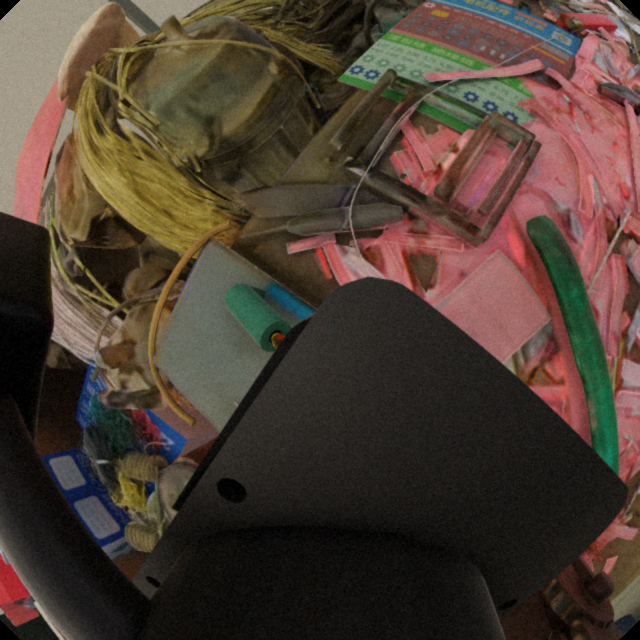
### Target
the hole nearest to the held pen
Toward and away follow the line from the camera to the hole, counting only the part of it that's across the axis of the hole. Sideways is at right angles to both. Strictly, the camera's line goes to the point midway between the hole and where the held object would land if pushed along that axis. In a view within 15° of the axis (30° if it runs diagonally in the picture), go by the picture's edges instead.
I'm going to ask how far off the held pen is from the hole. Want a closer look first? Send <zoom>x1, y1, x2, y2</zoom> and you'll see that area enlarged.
<zoom>210, 270, 310, 370</zoom>
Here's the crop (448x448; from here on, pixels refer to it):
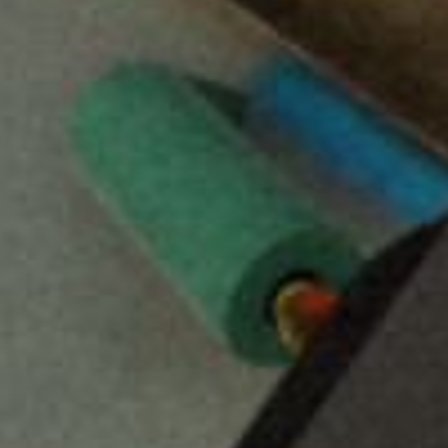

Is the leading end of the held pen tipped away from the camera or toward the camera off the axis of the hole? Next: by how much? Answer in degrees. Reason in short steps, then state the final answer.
Leading end at (293, 300)
10 mm back along its center line: (333, 343)
If it were straight, that would be at (334, 342)
The difference has a component of 0.7 px away from the camera
At about 5.02 px/mm, that's 0.7 / 5.02 = 0.1 mm
Its rear end leans asin(0.1 / 10) = 1° that way, so its leading end points toward the camera
Final answer: 1° toward

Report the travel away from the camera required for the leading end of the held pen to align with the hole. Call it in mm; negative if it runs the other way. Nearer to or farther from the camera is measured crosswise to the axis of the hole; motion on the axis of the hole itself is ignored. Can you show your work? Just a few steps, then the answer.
Leading end at (293, 300), hole at (296, 298)
Gap along the axis ≈ 4.1 mm
Pushed straight in, it lands at (277, 283)
Its miss has a component of 23.8 px toward the camera
Scale that way ≈ 5.0 px/mm
Offset = 23.8 / 5.0 = 4.8 mm
Final answer: 4.8

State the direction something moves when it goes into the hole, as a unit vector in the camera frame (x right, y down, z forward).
[-0.61, -0.50, 0.61]

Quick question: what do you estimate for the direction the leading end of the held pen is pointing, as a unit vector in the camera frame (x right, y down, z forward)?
[-0.61, -0.51, 0.60]

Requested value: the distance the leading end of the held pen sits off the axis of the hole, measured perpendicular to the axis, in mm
4.8
